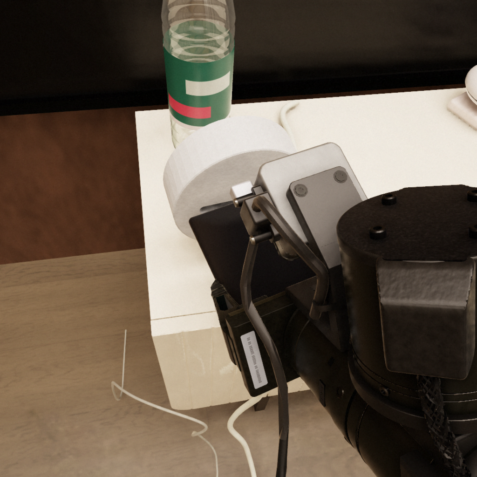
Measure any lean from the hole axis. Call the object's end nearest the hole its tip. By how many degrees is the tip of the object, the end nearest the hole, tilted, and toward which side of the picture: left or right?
5.8° to the left
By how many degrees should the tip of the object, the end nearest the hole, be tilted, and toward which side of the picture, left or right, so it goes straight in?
5.8° to the right
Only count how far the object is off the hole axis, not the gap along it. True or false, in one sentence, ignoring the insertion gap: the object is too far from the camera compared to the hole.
False, it is not too far from the camera.
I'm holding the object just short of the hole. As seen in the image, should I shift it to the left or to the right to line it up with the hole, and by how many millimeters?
To the right, 10.3 mm
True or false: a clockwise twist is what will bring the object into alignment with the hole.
True
